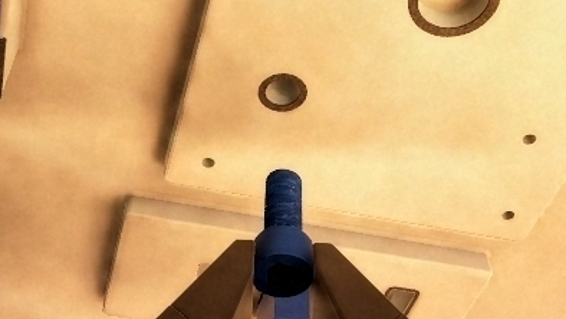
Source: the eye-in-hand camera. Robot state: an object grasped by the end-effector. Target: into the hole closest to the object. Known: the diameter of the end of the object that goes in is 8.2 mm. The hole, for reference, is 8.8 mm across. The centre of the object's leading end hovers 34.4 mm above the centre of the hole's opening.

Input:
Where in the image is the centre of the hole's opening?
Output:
(282, 93)
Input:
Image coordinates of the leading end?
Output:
(283, 181)
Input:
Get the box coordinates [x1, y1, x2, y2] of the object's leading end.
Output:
[265, 167, 301, 194]
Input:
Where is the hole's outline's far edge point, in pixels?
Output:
(283, 106)
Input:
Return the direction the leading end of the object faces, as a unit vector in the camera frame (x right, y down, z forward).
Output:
[0.02, -0.59, 0.81]
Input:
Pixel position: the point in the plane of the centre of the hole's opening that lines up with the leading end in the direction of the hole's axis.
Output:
(279, 84)
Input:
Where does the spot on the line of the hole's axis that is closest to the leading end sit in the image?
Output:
(287, 189)
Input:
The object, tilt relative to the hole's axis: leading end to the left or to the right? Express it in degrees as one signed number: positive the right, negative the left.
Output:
3
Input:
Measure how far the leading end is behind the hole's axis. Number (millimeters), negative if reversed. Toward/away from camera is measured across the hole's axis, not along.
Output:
-2.8
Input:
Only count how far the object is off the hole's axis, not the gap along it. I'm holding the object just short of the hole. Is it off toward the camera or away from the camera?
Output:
It's off toward the camera.
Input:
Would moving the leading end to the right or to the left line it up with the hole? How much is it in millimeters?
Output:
right, 0.8 mm
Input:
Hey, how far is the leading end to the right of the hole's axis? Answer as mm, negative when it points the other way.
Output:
-0.8
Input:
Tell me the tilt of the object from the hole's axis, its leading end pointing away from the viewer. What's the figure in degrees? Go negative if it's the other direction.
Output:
4
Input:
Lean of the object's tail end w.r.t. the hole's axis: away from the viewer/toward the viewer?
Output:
toward
